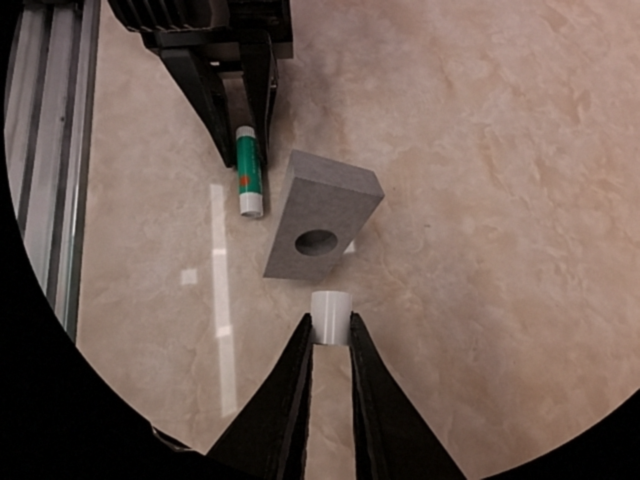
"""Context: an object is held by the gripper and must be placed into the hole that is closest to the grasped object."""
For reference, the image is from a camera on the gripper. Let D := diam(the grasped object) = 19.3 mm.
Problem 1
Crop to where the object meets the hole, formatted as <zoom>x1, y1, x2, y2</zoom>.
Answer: <zoom>240, 190, 420, 370</zoom>
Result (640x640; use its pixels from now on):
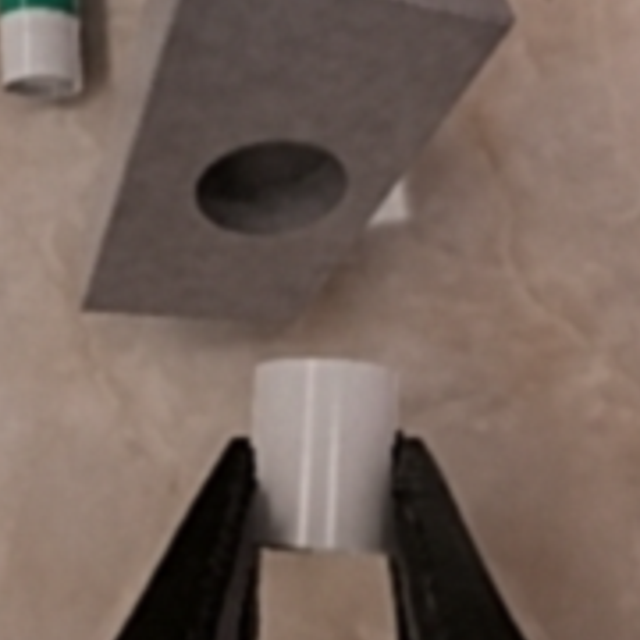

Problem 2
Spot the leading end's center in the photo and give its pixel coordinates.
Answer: x=326, y=372

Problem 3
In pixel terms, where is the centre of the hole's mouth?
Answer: x=272, y=191

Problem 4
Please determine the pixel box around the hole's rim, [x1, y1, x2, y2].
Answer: [195, 140, 347, 235]

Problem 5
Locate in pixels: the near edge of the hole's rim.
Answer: x=263, y=141

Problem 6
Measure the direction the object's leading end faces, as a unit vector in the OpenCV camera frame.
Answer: [0.05, -0.91, 0.40]

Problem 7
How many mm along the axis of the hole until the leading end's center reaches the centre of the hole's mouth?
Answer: 32 mm

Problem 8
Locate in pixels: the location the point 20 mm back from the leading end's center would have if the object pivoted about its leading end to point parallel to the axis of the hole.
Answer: x=352, y=526

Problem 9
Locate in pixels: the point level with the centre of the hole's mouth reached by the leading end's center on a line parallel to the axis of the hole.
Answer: x=295, y=186

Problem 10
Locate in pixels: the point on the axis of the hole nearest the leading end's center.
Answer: x=298, y=377

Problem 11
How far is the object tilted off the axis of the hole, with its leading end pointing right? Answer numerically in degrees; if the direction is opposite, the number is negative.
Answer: 11

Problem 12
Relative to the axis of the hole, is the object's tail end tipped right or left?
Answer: left

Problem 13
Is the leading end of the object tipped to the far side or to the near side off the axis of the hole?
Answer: near side

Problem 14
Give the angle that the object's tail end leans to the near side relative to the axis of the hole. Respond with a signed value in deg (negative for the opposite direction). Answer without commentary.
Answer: -14
